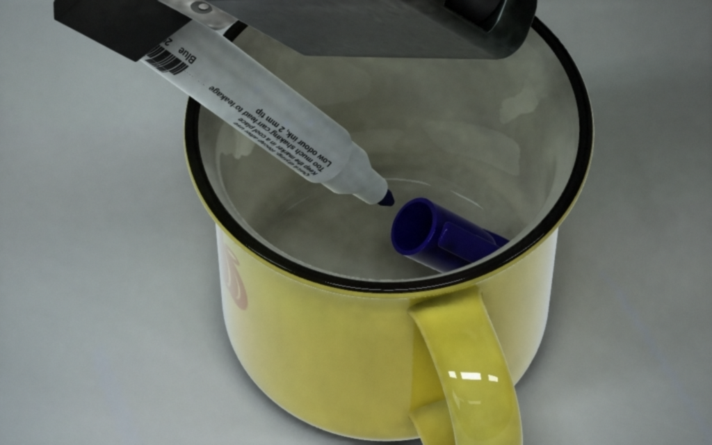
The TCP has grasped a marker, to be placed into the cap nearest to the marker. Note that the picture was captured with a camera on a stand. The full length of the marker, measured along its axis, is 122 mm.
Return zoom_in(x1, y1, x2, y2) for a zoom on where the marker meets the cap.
zoom_in(270, 110, 530, 370)
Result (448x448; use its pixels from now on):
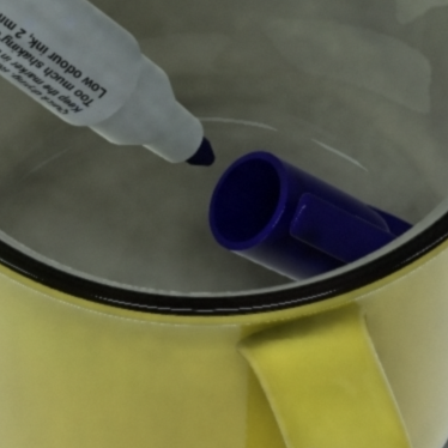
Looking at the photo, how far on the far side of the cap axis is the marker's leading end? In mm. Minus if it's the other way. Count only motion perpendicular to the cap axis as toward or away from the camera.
-6.4
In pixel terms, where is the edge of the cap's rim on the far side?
[219, 186]
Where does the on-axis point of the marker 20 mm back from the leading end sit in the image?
[132, 102]
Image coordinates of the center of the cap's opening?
[246, 200]
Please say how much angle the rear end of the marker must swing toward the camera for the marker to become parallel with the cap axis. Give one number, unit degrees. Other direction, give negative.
-5.4
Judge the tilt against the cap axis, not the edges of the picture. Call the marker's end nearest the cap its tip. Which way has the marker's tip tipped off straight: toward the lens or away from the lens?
Away from the lens, by 5.4°.
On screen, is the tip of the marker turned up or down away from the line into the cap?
down
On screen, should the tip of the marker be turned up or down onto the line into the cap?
up
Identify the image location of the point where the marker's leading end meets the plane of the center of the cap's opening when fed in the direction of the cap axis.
[282, 196]
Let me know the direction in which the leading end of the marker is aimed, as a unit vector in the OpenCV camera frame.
[0.57, 0.40, 0.72]
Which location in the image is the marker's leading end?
[211, 161]
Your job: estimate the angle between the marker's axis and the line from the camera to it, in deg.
43.2
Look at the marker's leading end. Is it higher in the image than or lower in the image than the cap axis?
higher
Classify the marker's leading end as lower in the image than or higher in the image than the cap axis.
higher
